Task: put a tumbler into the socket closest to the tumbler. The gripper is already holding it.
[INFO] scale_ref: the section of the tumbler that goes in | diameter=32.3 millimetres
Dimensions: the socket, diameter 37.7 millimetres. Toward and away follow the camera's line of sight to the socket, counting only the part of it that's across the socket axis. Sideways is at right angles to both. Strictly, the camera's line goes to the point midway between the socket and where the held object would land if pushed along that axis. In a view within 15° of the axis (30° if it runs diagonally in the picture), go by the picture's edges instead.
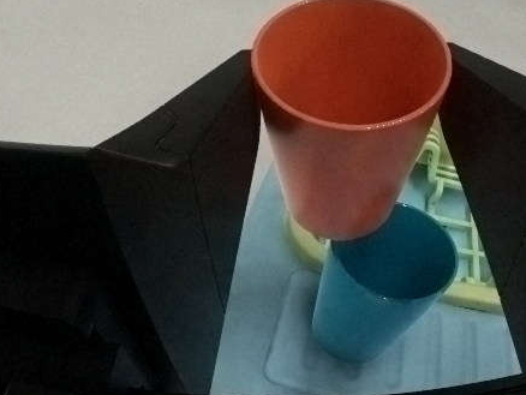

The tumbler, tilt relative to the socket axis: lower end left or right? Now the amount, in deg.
5.1 degrees right
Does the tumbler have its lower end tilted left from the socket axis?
No
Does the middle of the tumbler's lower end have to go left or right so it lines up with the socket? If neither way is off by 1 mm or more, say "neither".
Right
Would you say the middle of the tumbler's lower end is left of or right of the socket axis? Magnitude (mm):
21.5 mm left
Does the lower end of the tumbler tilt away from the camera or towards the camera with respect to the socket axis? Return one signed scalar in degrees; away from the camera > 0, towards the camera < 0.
15.2
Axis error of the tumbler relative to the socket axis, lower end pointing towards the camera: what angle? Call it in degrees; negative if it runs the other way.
-15.2
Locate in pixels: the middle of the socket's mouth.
(396, 247)
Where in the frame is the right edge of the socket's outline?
(454, 267)
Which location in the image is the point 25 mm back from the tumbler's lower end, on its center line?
(345, 138)
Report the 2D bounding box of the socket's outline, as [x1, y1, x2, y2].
[335, 202, 455, 299]
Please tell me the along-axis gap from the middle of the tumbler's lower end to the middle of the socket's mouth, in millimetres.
16.7
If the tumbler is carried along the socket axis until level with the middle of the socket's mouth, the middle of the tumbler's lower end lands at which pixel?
(327, 230)
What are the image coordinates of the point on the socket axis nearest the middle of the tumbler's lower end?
(414, 211)
